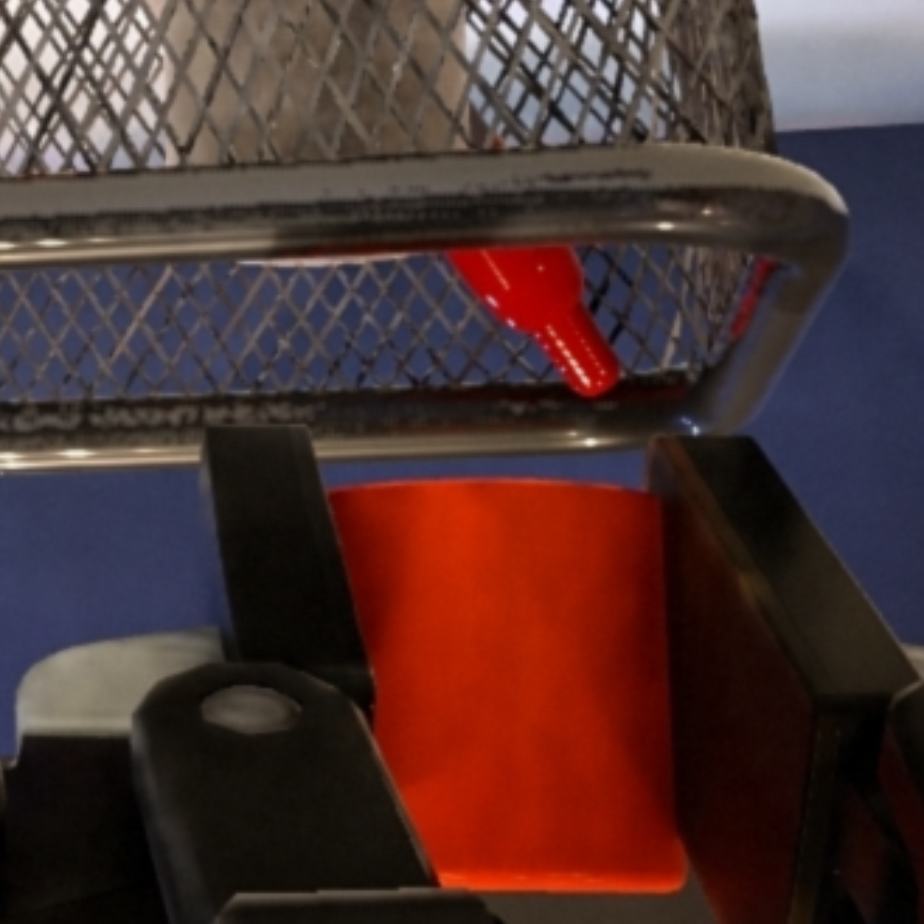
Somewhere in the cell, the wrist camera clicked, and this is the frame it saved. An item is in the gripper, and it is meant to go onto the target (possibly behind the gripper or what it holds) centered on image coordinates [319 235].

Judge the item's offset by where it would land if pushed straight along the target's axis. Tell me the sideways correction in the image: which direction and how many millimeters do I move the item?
Left, 10 mm
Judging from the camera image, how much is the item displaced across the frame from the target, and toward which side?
10 mm toward the right
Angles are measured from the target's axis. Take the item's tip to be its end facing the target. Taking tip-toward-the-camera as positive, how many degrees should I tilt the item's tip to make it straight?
2 degrees
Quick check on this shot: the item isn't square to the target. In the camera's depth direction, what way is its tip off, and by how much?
Away from the camera, 2°
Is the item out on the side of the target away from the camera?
No
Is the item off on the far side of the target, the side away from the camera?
No
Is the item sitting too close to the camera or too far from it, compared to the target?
Too close
